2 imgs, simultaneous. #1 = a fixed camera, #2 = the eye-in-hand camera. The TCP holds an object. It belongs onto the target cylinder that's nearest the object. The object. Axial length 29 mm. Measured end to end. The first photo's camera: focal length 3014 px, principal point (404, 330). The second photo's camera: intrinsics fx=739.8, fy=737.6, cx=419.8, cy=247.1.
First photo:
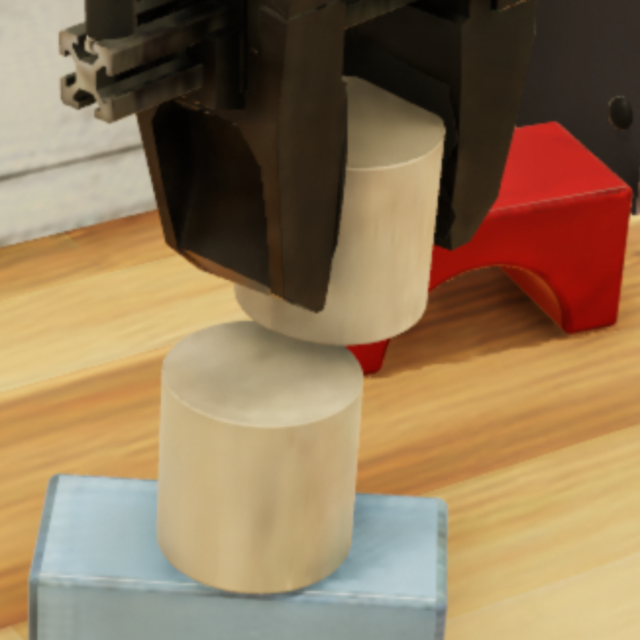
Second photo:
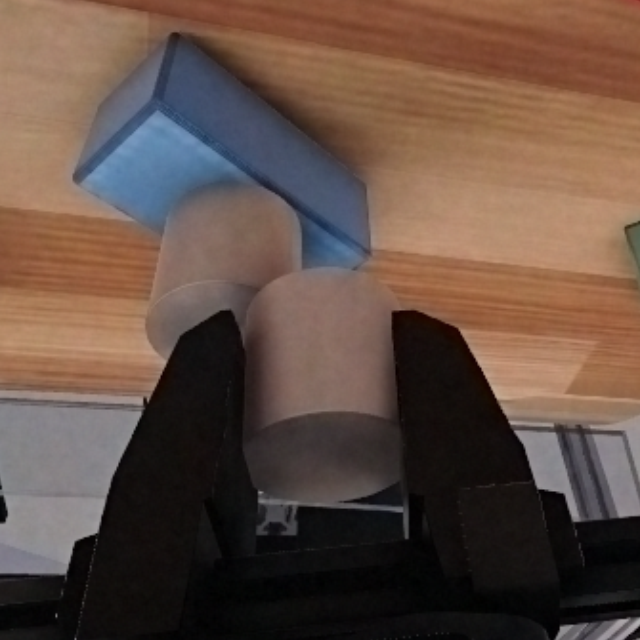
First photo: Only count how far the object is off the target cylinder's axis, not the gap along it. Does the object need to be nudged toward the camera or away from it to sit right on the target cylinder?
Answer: Toward it
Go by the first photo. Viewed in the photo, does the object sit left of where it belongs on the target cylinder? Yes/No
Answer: No
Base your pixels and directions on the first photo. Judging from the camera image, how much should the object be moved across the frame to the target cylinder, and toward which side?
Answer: 9.0 mm toward the left
